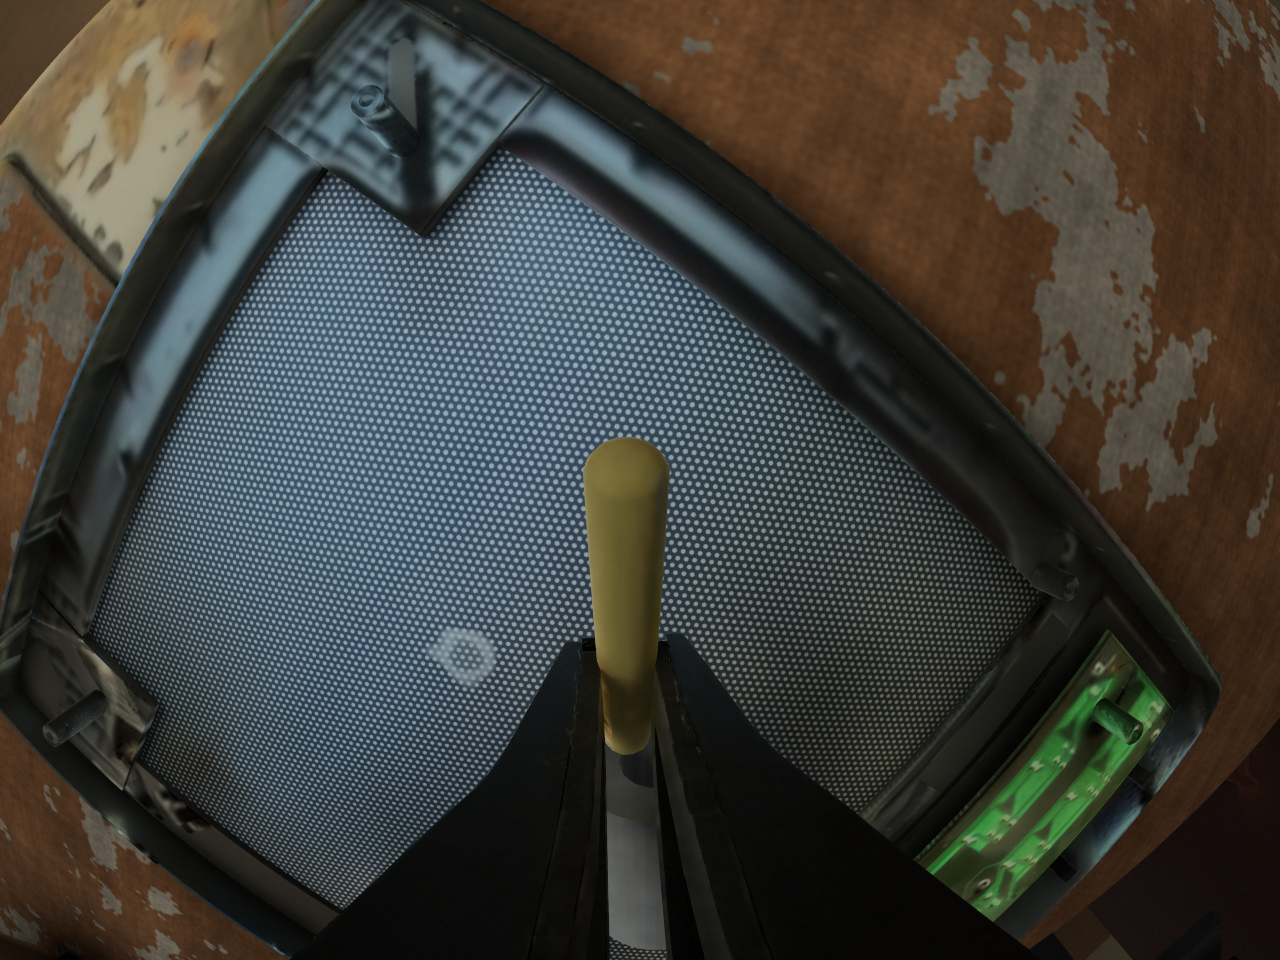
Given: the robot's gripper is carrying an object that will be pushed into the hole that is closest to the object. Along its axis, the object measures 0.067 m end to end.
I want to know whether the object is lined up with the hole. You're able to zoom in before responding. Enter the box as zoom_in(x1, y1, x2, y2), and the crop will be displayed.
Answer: zoom_in(510, 580, 770, 840)
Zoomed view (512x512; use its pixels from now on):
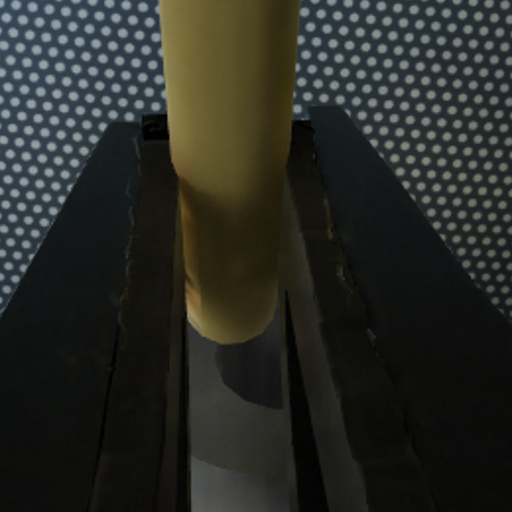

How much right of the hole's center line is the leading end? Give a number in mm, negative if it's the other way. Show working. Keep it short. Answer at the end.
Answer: Leading end at [230, 310], hole at [285, 355]
Gap along the axis ≈ 5.9 mm
Pushed straight in, it lands at [231, 355]
Its miss has a component of 53.5 px left
Scale that way ≈ 11.12 px/mm
Offset = 53.5 / 11.12 = 4.8 mm
Answer: -4.8

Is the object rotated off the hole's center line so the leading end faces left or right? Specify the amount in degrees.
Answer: 1 degree left

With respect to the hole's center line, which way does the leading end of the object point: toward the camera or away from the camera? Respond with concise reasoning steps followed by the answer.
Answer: If it were straight, the object would be seen about 45° from end-on
It's seen about 21° from end-on
Its back end leans 45 - 21 = 24° toward the camera, so its leading end points away from the camera
Answer: away

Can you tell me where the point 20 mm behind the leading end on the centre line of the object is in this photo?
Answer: [229, 213]

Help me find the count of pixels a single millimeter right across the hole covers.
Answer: 11.1

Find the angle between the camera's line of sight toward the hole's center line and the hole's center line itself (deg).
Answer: 43

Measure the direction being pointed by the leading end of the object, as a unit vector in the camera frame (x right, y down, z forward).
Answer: [-0.01, 0.69, 0.72]

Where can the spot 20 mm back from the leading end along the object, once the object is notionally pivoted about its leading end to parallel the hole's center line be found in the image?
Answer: [224, 130]
